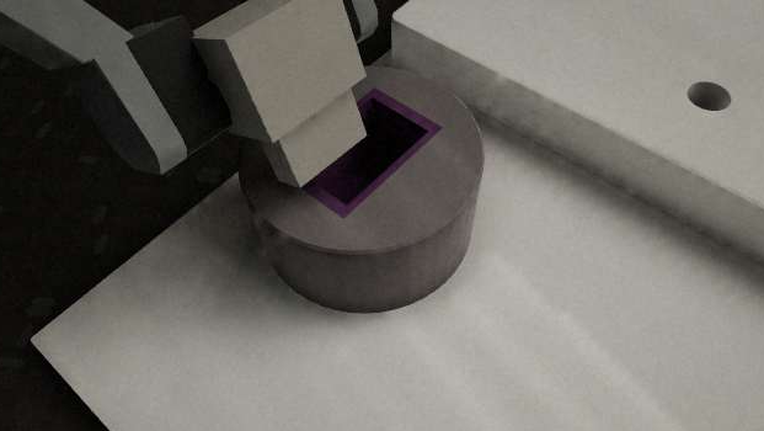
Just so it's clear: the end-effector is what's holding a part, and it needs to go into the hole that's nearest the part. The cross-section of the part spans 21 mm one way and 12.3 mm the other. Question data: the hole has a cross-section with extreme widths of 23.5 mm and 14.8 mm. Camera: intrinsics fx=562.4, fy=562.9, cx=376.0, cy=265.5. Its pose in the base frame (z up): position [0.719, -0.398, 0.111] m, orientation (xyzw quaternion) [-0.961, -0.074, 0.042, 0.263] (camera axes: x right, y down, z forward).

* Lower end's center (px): (319, 156)
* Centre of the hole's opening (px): (360, 148)
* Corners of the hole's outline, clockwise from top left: (289, 165), (372, 97), (428, 131), (346, 205)
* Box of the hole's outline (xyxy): [289, 97, 428, 205]
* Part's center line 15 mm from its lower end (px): (286, 76)
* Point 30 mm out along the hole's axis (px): (346, 6)
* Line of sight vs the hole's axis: 43°
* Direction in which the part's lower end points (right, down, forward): [0.29, 0.73, 0.62]
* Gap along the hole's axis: 7.1 mm
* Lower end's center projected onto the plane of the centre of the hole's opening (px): (324, 182)
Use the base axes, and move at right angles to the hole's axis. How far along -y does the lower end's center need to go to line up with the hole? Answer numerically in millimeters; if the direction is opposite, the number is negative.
-9.3
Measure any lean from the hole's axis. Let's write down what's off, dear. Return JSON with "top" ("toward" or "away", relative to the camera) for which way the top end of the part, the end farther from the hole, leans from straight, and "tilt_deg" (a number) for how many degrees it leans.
{"top": "away", "tilt_deg": 20}
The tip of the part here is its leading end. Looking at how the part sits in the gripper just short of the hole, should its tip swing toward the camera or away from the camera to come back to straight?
Its tip should swing 20° away from the camera.
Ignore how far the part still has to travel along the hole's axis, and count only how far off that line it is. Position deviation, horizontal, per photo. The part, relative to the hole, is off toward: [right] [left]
Left
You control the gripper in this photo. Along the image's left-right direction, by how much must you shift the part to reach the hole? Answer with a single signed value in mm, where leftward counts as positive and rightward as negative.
-7.5 mm
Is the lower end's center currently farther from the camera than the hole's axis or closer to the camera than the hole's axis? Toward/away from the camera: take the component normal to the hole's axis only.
Closer
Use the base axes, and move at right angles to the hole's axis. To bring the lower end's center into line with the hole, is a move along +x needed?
Yes
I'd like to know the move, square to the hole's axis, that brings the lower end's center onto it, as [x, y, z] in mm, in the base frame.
[5.0, 9.3, 0.0]
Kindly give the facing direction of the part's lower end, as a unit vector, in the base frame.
[0.29, -0.26, -0.92]
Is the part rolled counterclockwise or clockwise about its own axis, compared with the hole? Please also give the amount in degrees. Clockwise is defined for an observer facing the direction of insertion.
1° counterclockwise
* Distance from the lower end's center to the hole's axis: 10.6 mm
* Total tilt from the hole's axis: 23°
